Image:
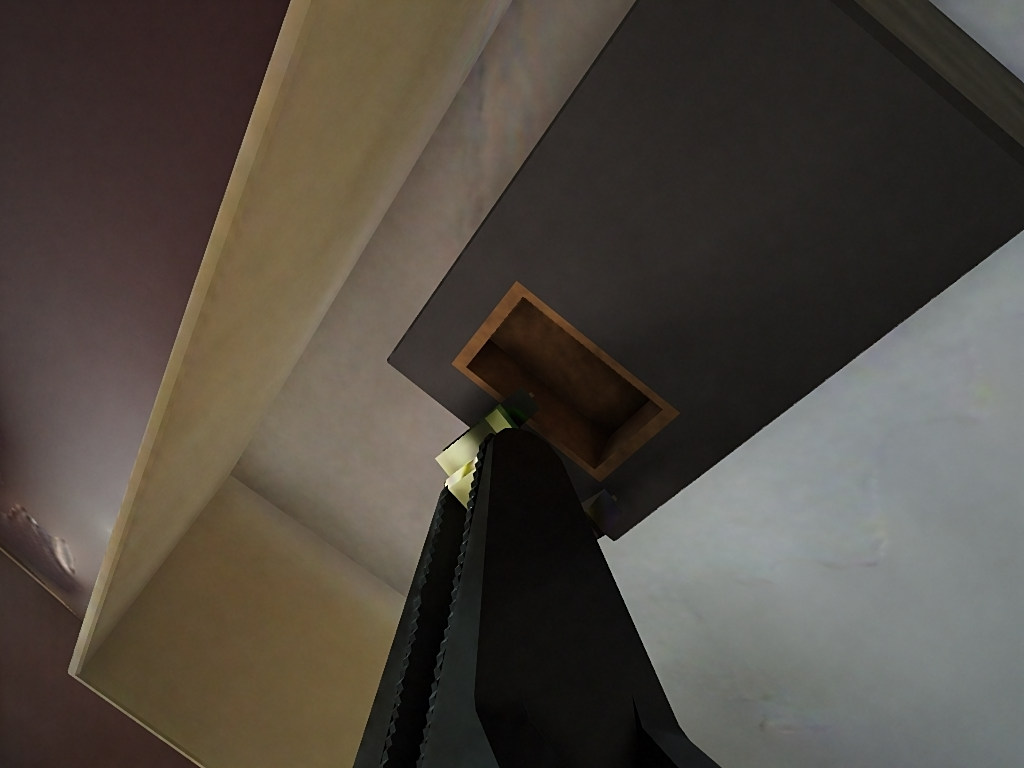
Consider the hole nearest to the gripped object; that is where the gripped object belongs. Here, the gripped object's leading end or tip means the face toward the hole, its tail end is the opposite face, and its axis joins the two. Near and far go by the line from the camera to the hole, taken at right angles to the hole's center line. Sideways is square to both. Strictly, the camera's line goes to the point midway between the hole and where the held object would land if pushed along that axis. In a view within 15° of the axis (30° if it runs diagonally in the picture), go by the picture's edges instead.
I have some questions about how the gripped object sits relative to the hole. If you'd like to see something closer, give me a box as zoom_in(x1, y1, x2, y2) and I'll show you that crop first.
zoom_in(410, 180, 880, 650)
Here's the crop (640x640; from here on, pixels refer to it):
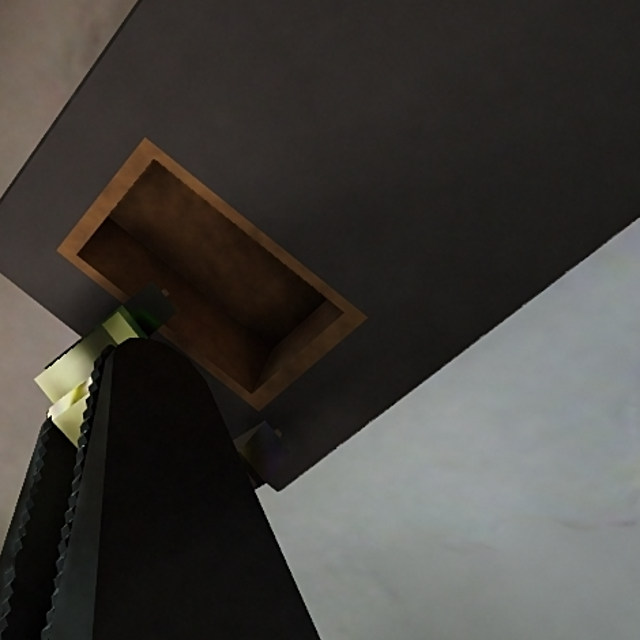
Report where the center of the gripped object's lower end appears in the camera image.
(189, 384)
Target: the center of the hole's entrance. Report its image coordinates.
(205, 282)
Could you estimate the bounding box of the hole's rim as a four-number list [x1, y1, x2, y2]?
[76, 158, 344, 394]
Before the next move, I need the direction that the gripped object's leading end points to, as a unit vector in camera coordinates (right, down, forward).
[0.51, -0.39, 0.77]
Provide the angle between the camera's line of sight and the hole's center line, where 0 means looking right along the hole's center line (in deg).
39°
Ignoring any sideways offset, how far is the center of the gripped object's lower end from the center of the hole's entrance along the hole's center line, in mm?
1.6 mm
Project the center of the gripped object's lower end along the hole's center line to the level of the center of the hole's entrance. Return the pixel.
(196, 372)
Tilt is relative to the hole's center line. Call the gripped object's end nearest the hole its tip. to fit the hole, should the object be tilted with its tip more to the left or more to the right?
left
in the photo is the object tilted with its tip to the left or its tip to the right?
right
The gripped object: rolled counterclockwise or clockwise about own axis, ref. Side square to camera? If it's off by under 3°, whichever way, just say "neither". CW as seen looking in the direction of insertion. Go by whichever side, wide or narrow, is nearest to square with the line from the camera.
Clockwise
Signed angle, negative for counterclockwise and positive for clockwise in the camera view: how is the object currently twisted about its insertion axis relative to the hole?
7°
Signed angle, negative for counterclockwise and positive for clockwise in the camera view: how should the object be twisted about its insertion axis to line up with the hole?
-7°
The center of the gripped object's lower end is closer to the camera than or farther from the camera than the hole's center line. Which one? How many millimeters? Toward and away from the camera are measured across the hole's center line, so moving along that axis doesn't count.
Farther, 8.5 mm
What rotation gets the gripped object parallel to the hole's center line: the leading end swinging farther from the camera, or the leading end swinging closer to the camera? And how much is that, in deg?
Closer, 3°
